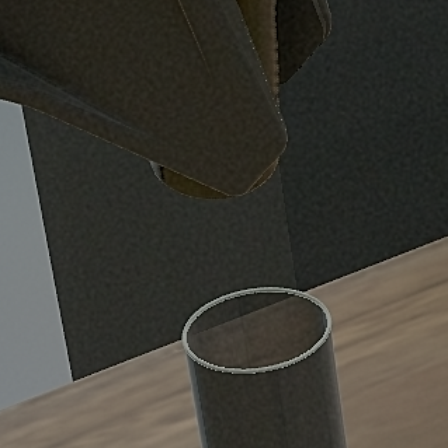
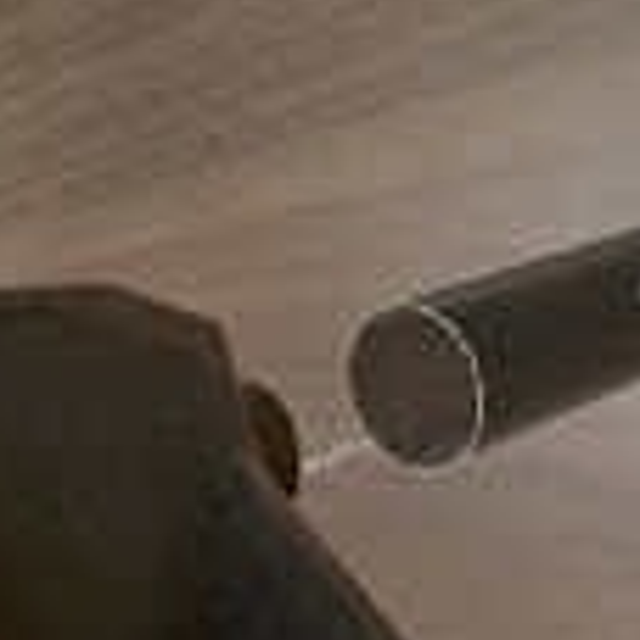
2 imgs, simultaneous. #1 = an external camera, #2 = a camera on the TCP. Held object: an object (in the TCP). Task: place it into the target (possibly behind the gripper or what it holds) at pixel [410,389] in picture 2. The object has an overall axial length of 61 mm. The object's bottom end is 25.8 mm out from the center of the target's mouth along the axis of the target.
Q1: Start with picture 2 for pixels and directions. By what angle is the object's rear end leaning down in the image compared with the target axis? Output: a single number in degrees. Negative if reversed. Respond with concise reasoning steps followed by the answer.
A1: Leading end at (246, 462)
10 mm back along its center line: (161, 466)
If it were straight, that would be at (165, 493)
The difference has a component of 26.4 px up in the image
At about 10.99 px/mm, that's 26.4 / 10.99 = 2.4 mm
Its rear end leans asin(2.4 / 10) = 14° that way, so its leading end points down in the image
=> -14
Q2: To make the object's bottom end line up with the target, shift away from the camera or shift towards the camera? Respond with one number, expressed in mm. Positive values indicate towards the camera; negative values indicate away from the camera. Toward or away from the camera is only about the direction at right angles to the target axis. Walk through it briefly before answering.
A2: Picture 2: leading end at (246, 462), target at (410, 389)
Picture 1: leading end at (214, 156), target at (256, 328)
Let g be the gap along the axis, d the offset away from picture 2's camera, and s the offset downward in picture 2
s ≈ 1.0 mm
In picture 2 it looks 16.6 mm out along the axis: 0.69 g + 0.72 d = 16.6
In picture 1 it looks -1.9 mm across the axis (right is positive): 0.82 d - 0.57 s = -1.9
Solving: g = 25.8 mm, d = -1.6 mm
=> -1.6
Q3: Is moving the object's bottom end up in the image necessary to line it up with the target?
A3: Yes
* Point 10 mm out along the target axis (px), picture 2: (345, 413)
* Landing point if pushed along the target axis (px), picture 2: (424, 393)
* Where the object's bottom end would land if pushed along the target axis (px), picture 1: (241, 331)
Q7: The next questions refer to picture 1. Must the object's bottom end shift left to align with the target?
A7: No
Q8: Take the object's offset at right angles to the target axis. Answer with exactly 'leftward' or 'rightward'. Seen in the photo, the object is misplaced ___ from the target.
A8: leftward
